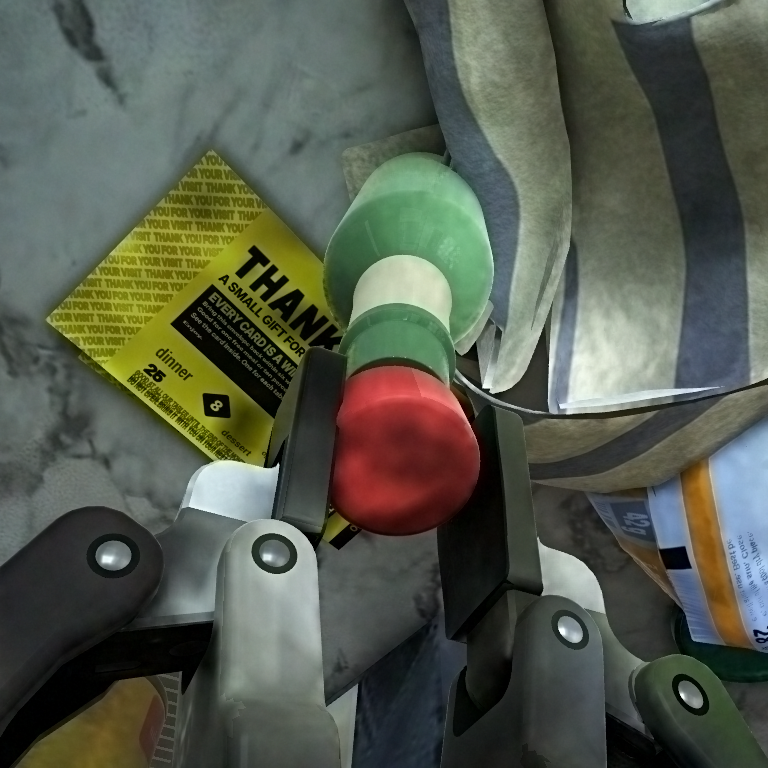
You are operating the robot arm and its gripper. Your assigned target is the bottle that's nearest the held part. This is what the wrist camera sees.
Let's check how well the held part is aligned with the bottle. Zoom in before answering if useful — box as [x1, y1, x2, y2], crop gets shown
[310, 270, 560, 520]
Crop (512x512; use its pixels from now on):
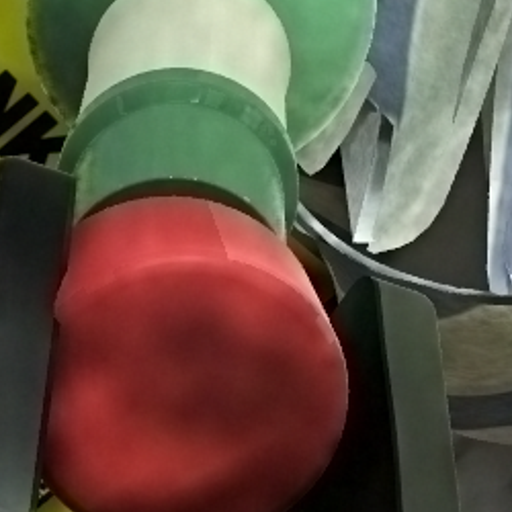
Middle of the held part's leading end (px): (167, 337)
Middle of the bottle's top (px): (172, 282)
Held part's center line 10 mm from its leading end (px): (180, 392)
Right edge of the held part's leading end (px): (320, 334)
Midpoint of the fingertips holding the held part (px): (178, 294)
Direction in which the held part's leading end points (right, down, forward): [-0.09, -0.37, 0.92]
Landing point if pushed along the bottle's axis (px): (169, 279)

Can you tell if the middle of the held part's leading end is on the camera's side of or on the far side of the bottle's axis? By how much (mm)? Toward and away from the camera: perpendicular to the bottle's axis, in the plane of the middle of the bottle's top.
Camera's side, 0.3 mm

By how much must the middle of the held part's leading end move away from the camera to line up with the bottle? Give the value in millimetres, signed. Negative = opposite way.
+0.3

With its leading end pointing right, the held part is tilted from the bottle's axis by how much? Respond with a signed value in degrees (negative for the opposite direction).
-6.6

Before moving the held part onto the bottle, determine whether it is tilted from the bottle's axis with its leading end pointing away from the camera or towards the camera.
Away

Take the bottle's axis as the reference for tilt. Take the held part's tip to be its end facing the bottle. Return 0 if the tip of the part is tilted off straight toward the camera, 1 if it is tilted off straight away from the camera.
1
